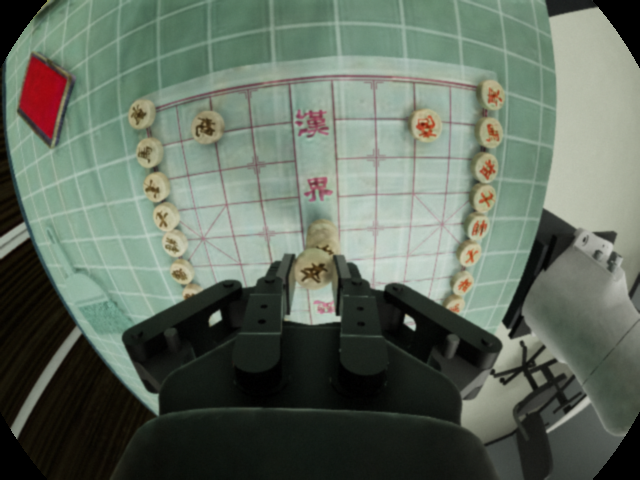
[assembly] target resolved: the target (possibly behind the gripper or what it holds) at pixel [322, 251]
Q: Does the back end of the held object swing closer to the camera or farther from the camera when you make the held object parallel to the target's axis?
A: Farther
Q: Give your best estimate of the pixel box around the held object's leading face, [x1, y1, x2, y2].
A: [294, 247, 333, 283]
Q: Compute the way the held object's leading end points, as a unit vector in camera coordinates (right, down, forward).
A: [-0.01, -0.28, 0.96]
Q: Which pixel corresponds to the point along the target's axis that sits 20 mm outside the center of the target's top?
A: [323, 267]
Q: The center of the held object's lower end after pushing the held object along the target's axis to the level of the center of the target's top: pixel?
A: [314, 250]
